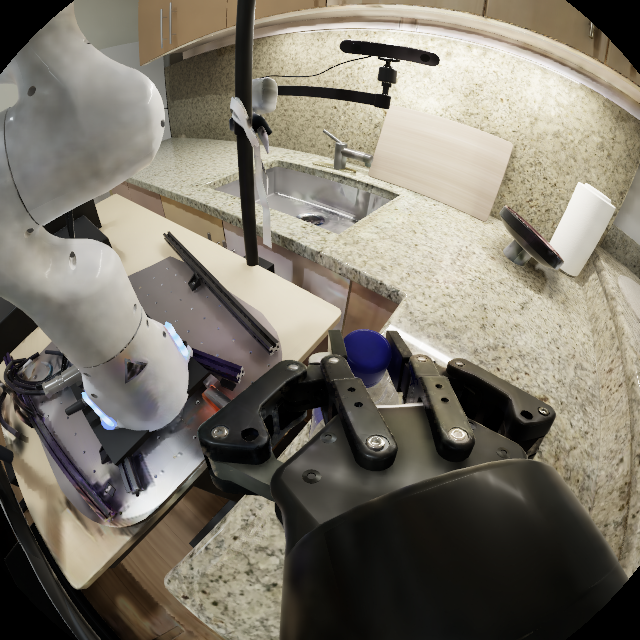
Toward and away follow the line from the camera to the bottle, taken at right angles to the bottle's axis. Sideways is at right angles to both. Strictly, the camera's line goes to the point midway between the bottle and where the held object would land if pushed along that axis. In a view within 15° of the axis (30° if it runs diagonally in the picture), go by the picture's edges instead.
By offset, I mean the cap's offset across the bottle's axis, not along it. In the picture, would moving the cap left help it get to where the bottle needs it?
No

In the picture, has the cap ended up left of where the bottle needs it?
Yes

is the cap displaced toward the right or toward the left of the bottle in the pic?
toward the left
